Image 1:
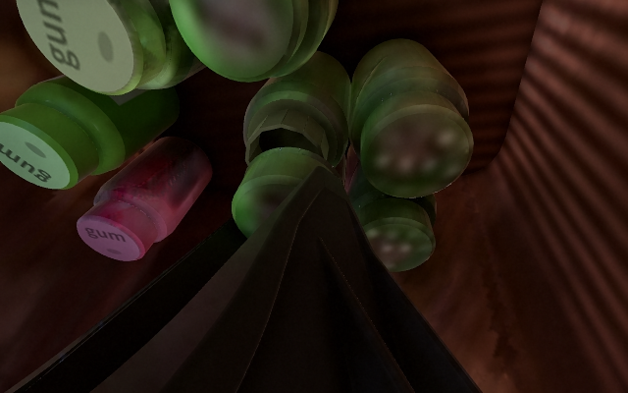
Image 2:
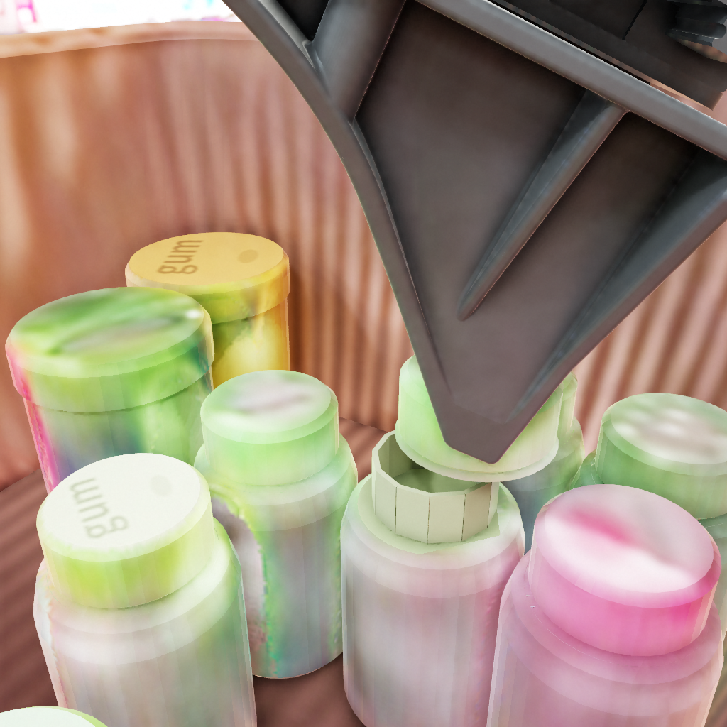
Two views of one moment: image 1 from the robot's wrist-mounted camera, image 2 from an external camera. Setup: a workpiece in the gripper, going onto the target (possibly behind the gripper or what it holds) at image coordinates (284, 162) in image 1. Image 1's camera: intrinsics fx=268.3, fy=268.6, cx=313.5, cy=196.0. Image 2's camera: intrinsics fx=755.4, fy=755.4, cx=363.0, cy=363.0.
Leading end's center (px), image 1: (293, 192)
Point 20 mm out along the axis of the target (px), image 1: (271, 194)
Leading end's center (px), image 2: (475, 433)
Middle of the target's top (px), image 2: (435, 456)
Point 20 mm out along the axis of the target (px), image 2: (439, 386)
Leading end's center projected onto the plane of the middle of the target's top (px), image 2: (473, 460)
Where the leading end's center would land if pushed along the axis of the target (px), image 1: (297, 180)

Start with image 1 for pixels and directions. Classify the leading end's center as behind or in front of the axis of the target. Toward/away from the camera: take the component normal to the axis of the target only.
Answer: Behind

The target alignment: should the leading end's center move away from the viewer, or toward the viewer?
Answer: Toward

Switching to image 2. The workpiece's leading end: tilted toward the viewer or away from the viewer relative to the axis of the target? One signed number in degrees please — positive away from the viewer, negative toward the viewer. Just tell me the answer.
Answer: 0

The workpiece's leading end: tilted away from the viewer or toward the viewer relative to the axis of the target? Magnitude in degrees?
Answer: 0°

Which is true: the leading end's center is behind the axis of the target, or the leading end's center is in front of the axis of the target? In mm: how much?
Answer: 0.3 mm in front

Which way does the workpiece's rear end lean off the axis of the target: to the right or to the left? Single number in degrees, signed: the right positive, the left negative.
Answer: 0
